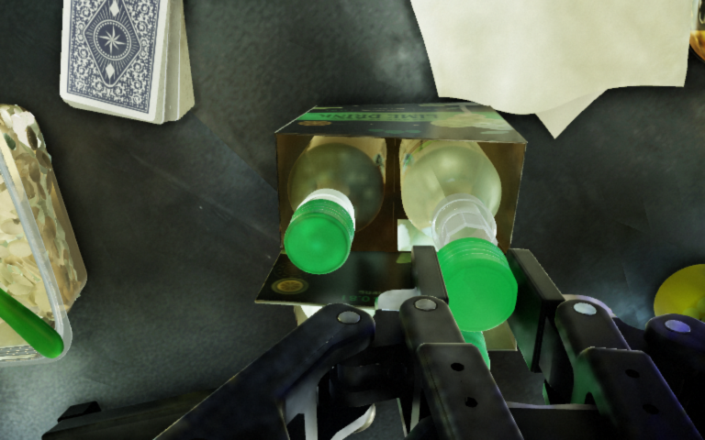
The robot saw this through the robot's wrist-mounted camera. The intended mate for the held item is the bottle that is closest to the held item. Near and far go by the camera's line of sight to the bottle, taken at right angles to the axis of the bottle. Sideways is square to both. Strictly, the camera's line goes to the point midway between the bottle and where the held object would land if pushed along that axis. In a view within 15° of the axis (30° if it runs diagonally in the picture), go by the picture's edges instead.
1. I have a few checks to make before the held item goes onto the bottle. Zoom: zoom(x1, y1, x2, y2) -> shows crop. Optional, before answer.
zoom(390, 180, 550, 340)
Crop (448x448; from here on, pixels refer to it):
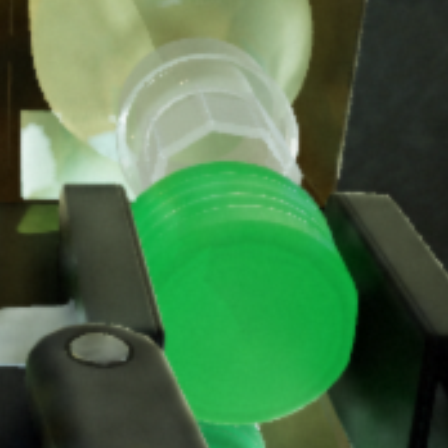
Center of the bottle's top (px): (223, 191)
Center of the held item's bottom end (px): (216, 253)
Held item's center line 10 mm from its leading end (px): (230, 295)
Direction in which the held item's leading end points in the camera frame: [0.05, -0.37, 0.93]
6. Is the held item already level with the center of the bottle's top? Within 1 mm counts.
No
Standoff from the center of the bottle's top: 21.6 mm
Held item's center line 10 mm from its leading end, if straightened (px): (229, 293)
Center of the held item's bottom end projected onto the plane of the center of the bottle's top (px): (194, 181)
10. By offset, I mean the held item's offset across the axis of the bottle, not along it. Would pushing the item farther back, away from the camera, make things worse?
No
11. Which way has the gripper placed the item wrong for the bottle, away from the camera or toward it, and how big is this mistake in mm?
Toward the camera, 2.5 mm.
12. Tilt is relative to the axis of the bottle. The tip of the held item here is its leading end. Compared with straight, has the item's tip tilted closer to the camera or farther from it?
Closer to the camera.
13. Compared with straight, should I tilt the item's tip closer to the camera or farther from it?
Farther from the camera.
